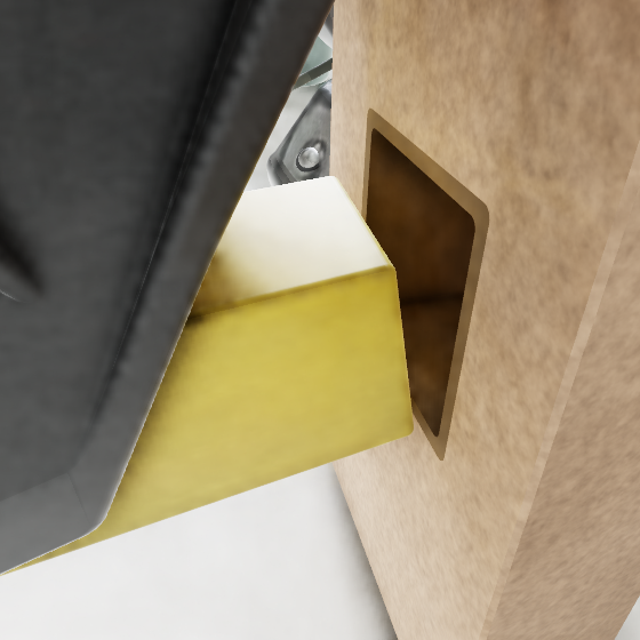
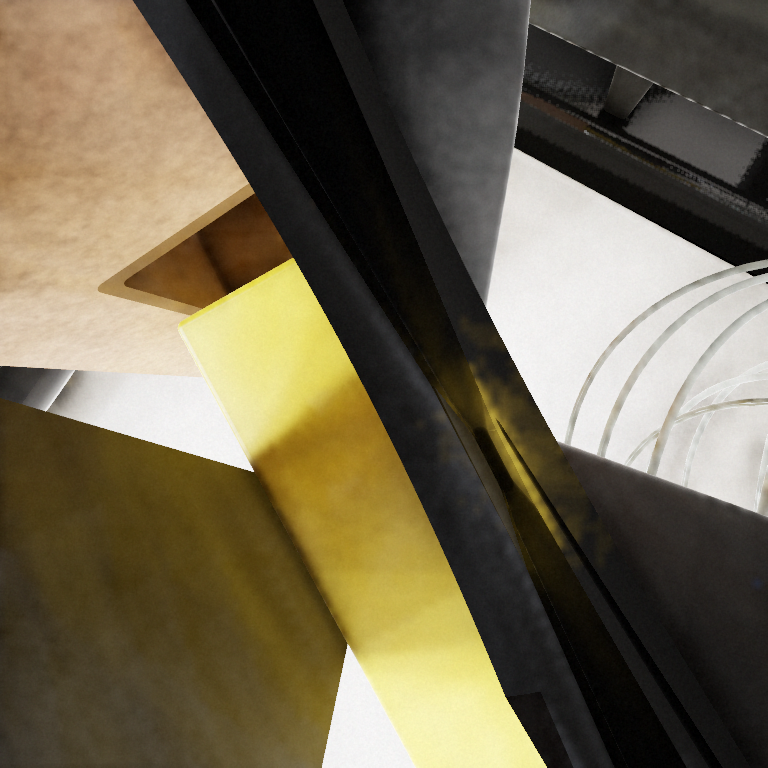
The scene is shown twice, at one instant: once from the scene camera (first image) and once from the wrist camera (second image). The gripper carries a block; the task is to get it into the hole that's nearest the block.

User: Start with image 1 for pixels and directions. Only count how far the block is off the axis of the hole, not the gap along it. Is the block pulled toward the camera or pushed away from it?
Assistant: pushed
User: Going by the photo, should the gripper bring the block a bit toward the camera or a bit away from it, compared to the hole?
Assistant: A bit toward the camera, 4 mm.
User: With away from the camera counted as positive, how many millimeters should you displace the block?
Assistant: -4 mm
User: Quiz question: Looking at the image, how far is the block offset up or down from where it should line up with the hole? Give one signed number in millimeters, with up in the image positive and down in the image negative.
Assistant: -3 mm
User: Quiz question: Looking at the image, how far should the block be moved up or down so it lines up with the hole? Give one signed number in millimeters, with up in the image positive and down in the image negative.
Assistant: +3 mm
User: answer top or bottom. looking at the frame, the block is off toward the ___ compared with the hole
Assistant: bottom
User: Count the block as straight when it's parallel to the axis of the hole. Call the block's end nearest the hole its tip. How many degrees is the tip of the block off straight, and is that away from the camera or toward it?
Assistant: 9°, toward the camera
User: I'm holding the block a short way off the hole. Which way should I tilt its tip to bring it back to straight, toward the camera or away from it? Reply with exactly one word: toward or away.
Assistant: away
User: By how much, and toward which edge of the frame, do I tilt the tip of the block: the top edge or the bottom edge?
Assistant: 8° toward the bottom edge
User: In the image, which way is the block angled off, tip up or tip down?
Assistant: Tip up
